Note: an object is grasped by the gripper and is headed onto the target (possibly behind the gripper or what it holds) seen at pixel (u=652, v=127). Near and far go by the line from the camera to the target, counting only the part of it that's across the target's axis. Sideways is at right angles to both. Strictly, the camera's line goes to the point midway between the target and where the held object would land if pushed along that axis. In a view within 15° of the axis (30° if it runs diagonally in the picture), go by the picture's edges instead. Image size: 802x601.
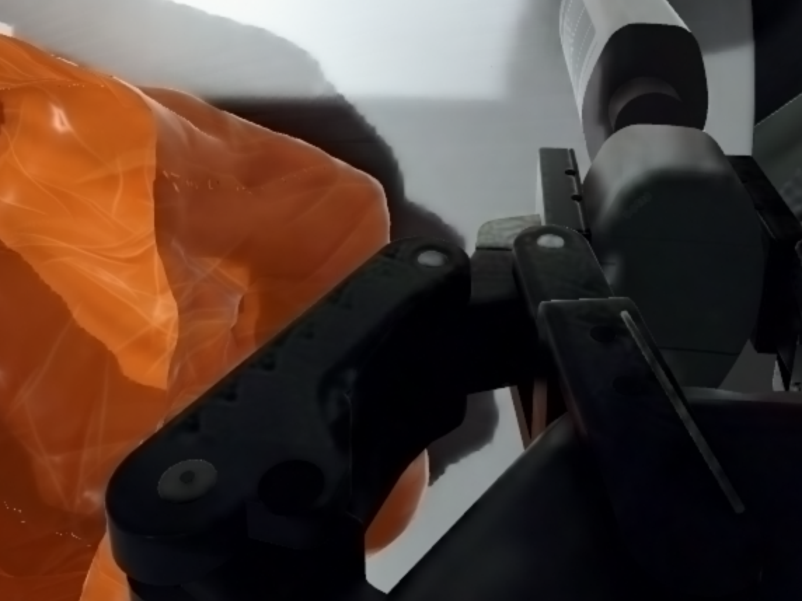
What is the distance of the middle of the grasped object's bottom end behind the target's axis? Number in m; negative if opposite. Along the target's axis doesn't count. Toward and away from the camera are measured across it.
0.002
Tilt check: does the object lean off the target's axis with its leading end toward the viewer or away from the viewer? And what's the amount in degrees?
0°
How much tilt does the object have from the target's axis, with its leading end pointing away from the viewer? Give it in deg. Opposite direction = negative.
0
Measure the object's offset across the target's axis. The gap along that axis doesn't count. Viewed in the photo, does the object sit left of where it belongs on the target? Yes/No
Yes
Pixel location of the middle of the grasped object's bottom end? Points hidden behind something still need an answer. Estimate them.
(650, 234)
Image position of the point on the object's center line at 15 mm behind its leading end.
(665, 277)
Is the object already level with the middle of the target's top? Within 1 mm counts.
No
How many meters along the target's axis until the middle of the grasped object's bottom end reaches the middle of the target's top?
0.042 m
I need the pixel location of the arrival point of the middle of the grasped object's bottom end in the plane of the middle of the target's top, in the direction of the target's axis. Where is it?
(621, 146)
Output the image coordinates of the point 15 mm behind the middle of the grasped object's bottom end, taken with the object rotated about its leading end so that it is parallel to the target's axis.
(665, 278)
